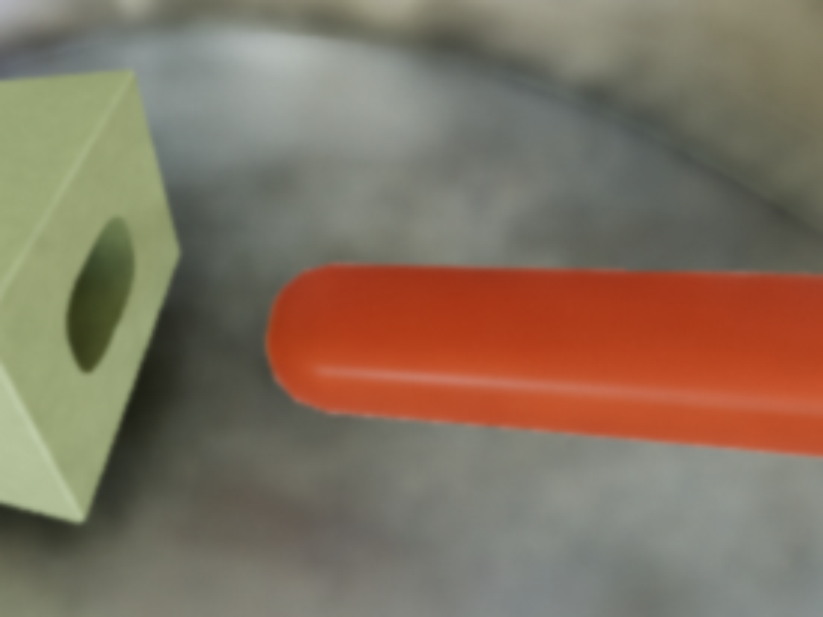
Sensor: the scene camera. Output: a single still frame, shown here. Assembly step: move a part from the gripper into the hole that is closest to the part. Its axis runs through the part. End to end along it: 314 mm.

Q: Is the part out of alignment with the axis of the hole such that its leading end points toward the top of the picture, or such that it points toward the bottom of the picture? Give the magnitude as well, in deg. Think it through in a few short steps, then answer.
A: Leading end at [272, 330]
30 mm back along its center line: [634, 351]
If it were straight, that would be at [631, 365]
The difference has a component of 14.1 px toward the top of the picture
At about 11.95 px/mm, that's 14.1 / 11.95 = 1.2 mm
Its back end leans asin(1.2 / 30) = 2° that way, so its leading end points toward the bottom of the picture
Answer: 2 degrees down
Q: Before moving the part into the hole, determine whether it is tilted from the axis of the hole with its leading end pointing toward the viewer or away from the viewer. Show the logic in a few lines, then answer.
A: If it were straight, the part would be seen about 81° from end-on
It's seen about 78° from end-on
Its back end leans 81 - 78 = 3° toward the viewer, so its leading end points away from the viewer
Answer: Away
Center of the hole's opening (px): [104, 290]
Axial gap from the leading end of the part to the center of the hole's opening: 20.6 mm
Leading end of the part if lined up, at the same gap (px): [275, 304]
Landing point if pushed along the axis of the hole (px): [97, 313]
